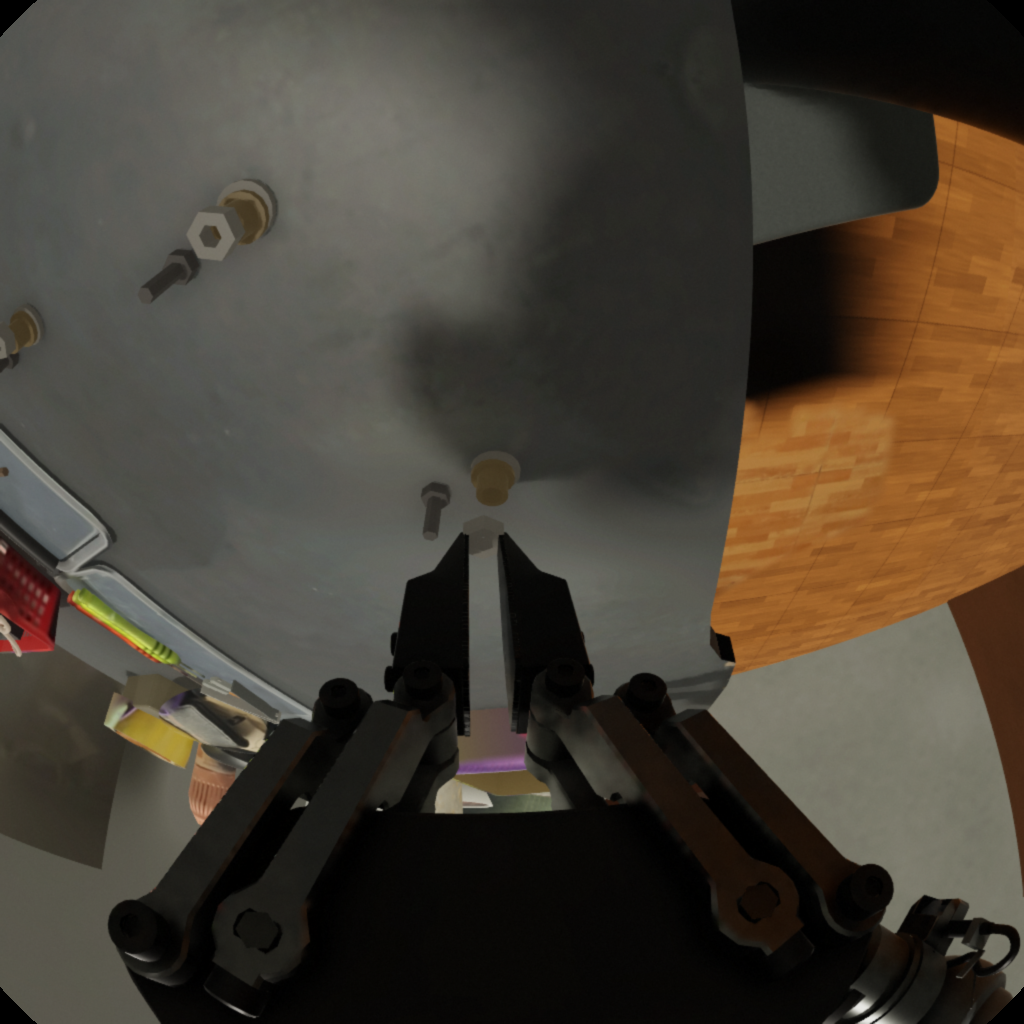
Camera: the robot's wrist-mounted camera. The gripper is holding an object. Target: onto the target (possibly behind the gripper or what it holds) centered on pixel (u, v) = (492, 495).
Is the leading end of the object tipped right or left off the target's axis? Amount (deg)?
3° left
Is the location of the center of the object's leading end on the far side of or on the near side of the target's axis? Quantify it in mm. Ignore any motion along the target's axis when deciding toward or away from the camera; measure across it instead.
2 mm to the near side
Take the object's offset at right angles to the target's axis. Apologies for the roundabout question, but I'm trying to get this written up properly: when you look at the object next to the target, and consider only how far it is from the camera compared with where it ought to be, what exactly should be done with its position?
Move it farther from the camera
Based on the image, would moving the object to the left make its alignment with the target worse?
Yes
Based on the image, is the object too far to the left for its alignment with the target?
Yes
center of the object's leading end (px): (483, 530)
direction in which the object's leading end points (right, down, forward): [-0.06, -0.71, 0.70]
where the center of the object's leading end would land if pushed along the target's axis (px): (485, 491)
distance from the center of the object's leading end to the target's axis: 3 mm
